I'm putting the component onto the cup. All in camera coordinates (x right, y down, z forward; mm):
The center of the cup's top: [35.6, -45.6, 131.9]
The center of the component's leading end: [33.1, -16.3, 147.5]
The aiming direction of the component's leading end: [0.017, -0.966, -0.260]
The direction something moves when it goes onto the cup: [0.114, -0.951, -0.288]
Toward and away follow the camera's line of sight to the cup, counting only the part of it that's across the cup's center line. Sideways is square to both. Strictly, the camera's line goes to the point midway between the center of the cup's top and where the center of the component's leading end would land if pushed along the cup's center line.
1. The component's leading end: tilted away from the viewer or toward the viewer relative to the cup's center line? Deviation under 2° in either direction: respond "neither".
neither
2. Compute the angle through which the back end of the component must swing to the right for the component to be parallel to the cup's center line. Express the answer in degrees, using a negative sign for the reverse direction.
-6
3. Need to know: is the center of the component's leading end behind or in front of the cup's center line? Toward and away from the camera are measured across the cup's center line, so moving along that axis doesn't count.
behind
